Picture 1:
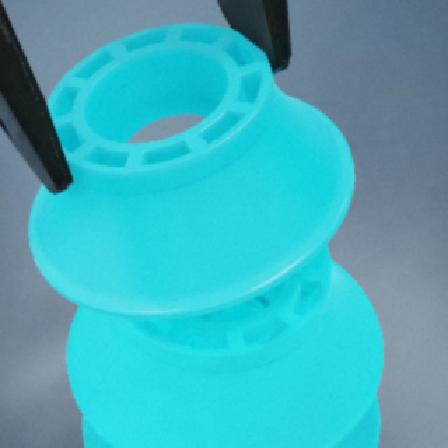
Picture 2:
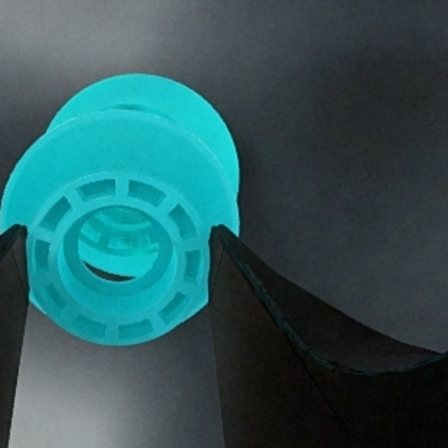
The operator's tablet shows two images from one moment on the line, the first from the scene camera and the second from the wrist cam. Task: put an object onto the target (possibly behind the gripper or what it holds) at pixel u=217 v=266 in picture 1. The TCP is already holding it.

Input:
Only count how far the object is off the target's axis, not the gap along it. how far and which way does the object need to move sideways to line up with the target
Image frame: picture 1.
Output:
4.6 mm right
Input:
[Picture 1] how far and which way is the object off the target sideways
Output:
4.6 mm left
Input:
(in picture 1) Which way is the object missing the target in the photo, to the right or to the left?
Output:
It's missing it to the left.
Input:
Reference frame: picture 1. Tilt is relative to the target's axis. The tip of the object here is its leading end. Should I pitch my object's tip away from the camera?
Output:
Yes.
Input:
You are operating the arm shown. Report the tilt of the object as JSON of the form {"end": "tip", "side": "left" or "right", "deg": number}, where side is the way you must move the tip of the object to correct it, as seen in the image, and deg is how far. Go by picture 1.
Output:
{"end": "tip", "side": "left", "deg": 10}
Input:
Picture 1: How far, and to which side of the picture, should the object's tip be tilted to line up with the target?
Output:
10° to the left
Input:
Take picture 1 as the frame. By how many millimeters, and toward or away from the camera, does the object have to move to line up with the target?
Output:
11.3 mm toward the camera.
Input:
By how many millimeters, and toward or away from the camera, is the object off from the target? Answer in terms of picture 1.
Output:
11.3 mm away from the camera.
